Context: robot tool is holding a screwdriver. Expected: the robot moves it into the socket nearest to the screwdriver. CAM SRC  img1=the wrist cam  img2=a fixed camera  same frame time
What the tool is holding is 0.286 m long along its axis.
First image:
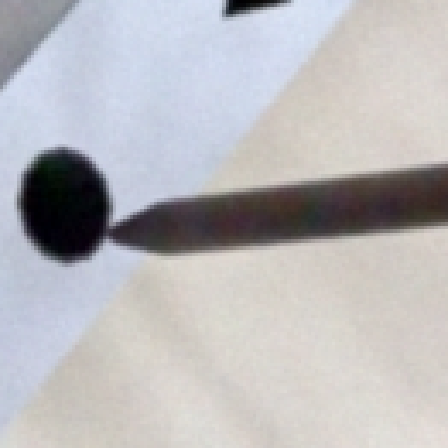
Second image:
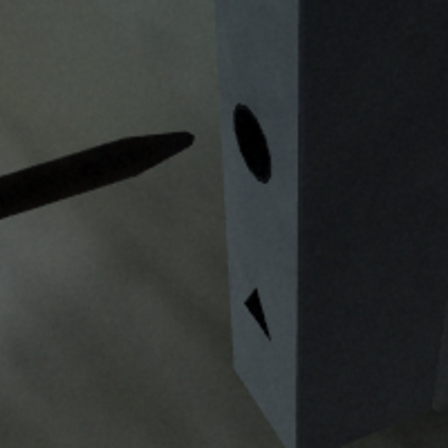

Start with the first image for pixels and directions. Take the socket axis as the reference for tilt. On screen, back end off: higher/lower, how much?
Lower, 2°

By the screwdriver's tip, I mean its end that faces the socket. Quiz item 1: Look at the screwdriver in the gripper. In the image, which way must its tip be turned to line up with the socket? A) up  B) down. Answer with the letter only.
B

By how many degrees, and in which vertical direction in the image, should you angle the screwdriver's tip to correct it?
2° down

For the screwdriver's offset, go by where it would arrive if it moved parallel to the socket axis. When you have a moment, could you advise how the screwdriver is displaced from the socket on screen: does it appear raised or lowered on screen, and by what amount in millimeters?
Lowered, 3 mm

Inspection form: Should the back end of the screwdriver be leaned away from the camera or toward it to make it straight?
The back end should be leaned 4° away from the camera.

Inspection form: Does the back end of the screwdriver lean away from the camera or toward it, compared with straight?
The back end leans 4° toward the camera.
